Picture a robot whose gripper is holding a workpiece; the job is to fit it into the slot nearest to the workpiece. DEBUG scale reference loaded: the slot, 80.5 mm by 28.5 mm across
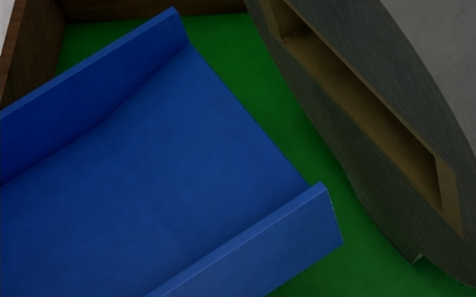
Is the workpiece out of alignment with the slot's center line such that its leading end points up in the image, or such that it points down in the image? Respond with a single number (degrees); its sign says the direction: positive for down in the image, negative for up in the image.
0.9

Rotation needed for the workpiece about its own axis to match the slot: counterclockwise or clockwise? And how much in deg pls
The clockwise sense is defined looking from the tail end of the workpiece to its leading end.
Clockwise, 0.9°

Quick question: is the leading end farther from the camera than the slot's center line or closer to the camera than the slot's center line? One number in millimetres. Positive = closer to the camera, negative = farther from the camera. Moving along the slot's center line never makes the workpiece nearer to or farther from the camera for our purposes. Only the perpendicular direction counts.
9

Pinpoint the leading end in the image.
(255, 119)

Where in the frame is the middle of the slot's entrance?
(350, 92)

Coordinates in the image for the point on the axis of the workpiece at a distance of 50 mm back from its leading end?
(94, 222)

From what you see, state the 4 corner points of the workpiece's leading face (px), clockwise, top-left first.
(172, 5), (327, 188), (344, 243), (196, 64)

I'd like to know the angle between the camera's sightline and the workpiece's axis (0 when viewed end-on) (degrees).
80.2°

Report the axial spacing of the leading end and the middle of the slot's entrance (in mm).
28 mm

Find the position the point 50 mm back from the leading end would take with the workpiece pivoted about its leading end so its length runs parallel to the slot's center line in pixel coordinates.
(95, 224)

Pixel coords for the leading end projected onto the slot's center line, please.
(266, 148)
